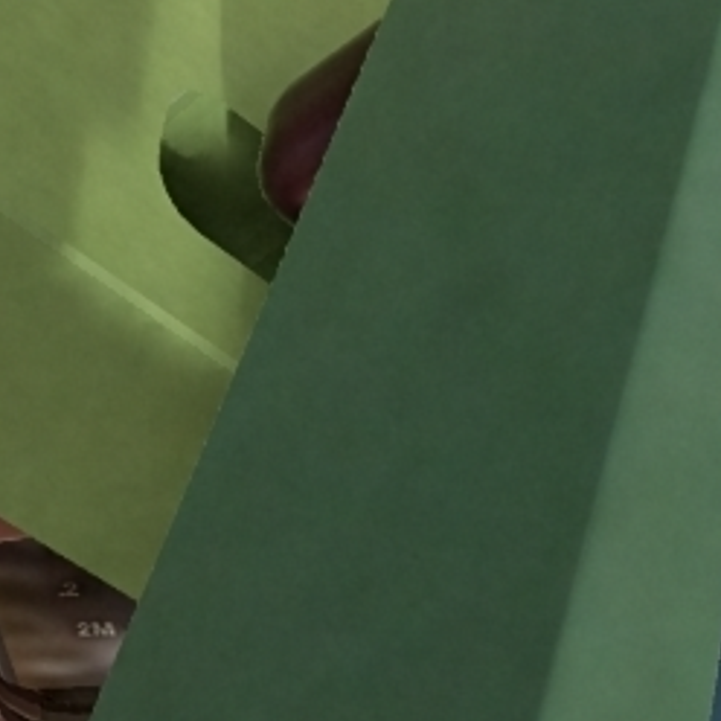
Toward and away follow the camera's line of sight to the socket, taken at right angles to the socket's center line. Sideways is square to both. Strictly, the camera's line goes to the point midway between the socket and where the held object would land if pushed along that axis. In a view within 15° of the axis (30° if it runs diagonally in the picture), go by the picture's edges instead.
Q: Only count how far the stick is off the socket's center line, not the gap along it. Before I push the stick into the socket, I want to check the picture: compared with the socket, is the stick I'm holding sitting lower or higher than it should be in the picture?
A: lower

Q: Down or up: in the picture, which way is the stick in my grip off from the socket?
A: down

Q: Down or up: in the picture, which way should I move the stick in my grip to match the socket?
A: up

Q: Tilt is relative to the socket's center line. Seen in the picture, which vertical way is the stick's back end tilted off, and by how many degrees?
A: Down, 2°

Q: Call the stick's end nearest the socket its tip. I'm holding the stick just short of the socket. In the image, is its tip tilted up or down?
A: Up

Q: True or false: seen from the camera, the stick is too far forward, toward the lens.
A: False

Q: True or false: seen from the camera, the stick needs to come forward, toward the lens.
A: True
